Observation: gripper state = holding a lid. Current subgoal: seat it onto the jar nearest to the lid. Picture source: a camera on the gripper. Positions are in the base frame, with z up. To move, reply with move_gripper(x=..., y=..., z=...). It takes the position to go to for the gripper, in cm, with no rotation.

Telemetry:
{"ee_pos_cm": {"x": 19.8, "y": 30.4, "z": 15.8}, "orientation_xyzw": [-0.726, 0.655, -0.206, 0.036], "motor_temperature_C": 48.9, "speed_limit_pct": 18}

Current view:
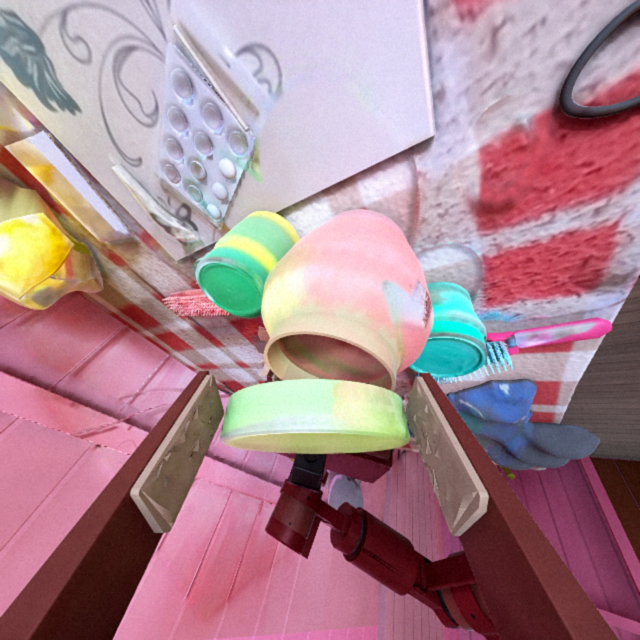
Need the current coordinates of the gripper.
{"x": 19.8, "y": 30.4, "z": 15.8}
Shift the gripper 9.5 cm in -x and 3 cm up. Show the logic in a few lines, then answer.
Now at {"x": 19.8, "y": 30.4, "z": 15.8}
Move by {"x": -9.5, "y": 0.0, "z": 3.0}
x: 19.8 - 9.5 = 10.3
y: 30.4 + 0.0 = 30.4
z: 15.8 + 3.0 = 18.8
=> move_gripper(x=10.3, y=30.4, z=18.8)
